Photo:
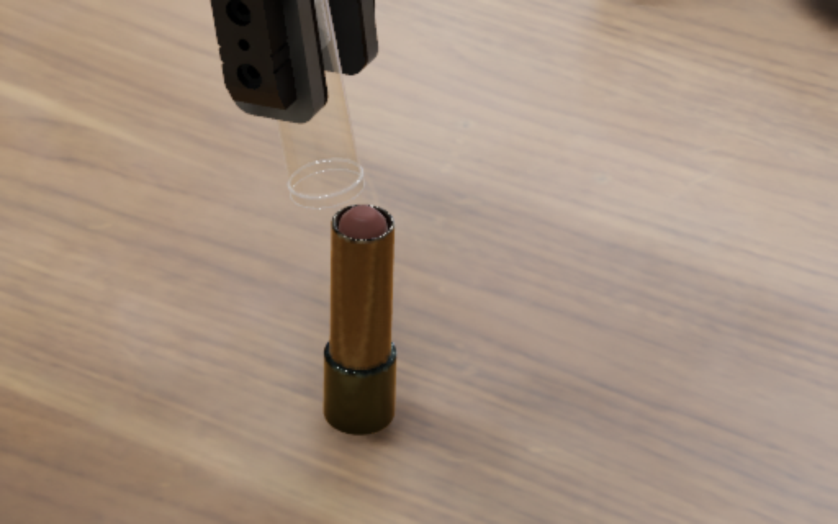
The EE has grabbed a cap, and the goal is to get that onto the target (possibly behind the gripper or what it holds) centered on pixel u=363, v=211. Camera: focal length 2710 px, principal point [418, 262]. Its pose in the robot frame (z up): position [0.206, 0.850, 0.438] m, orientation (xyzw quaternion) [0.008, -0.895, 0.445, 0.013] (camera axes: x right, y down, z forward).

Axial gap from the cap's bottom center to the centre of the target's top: 3.0 mm
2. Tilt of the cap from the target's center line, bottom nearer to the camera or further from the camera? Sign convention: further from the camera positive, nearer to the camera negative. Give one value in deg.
-6
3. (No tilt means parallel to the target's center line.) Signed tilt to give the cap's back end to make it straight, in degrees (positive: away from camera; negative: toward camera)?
-6°
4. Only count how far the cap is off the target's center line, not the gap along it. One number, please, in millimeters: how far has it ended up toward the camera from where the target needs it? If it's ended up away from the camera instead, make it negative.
-4.5 mm
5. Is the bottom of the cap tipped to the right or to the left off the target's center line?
Right
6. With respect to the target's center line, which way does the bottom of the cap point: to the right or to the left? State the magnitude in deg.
11 deg right
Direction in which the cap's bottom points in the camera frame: [0.16, 0.84, 0.51]
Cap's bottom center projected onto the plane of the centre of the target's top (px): [327, 199]
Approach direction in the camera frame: [-0.03, 0.80, 0.60]
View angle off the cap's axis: 61 deg
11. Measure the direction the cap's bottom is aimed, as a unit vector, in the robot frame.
[-0.19, 0.10, -0.98]
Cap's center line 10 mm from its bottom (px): [320, 152]
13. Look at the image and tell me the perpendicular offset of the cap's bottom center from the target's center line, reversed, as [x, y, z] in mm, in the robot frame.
[-8.5, 4.4, 0.0]
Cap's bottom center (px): [327, 189]
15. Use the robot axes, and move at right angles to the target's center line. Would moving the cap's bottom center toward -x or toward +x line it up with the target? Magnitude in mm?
8.5 mm -x
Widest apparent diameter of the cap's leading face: 77 px
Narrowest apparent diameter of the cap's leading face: 37 px
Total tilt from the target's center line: 12 deg
